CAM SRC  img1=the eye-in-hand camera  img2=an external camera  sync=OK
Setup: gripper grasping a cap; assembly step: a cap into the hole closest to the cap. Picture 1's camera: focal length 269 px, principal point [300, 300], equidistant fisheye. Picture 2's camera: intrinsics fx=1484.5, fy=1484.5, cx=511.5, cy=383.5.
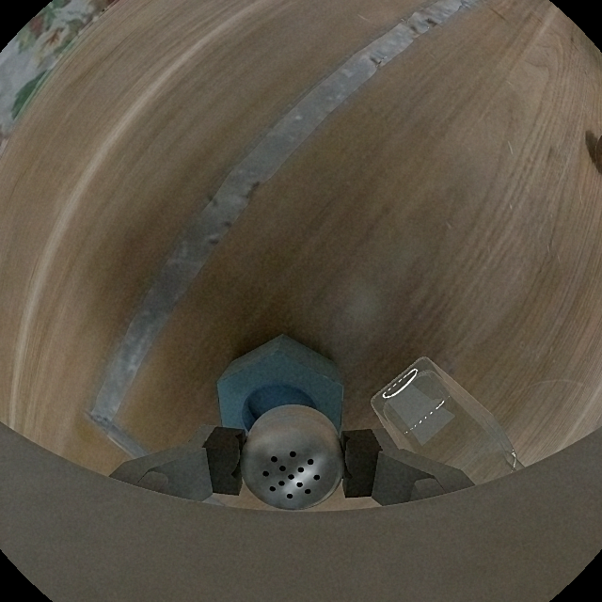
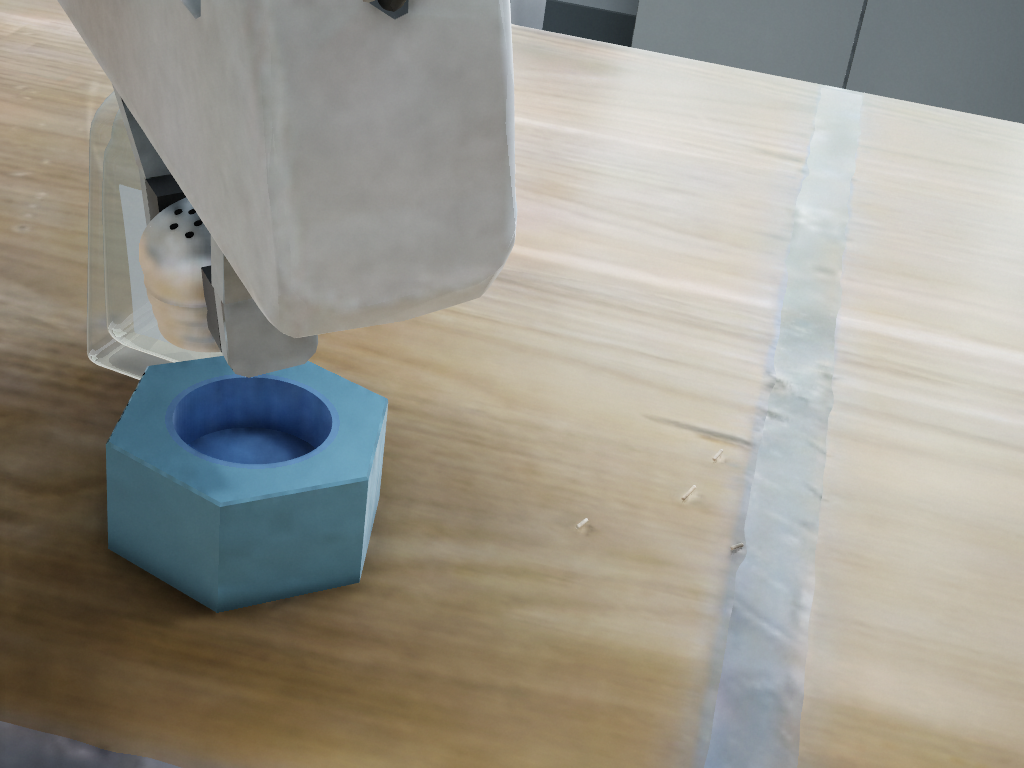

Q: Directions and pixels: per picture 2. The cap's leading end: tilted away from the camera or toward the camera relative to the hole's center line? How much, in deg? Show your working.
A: Leading end at [234, 304]
10 mm back along its center line: [222, 264]
If it were straight, that would be at [236, 261]
The difference has a component of 2.0 px toward the camera
At about 2.27 px/mm, that's 2.0 / 2.27 = 0.9 mm
Its back end leans asin(0.9 / 10) = 5° that way, so its leading end points away from the camera
=> Away, 5°
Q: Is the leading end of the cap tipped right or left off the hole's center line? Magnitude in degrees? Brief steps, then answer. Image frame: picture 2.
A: Leading end at [234, 304]
10 mm back along its center line: [222, 264]
If it were straight, that would be at [236, 261]
The difference has a component of 13.1 px left
At about 4.98 px/mm, that's 13.1 / 4.98 = 2.6 mm
Its back end leans asin(2.6 / 10) = 15° that way, so its leading end points right
=> Right, 15°
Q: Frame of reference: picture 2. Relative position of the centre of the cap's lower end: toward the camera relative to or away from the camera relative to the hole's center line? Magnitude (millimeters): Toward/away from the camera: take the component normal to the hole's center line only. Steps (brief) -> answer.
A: Picture 2: leading end at [234, 304], hole at [253, 418]
Picture 1: leading end at [293, 447], hole at [279, 417]
Let g be the gap along the axis, d the offset away from picture 2's camera, and s the offset to the right in picture 2
s ≈ -4.6 mm
In picture 2 it looks 23.8 mm out along the axis: 0.83 g + 0.55 d = 23.8
In picture 1 it looks 6.4 mm across the axis (right is positive): 0.98 d - 0.18 s = 6.4
Solving: g = 24.9 mm, d = 5.7 mm
=> Away, 5.7 mm
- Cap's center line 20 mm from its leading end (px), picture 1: [291, 473]
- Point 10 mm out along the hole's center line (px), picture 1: [277, 430]
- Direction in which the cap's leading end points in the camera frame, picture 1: [0.00, 0.16, 0.99]
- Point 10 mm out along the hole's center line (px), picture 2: [254, 379]
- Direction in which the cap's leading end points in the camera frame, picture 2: [0.13, 0.77, 0.62]
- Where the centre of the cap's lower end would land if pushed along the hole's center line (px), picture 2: [232, 403]
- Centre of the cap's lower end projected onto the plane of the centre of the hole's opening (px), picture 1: [295, 413]
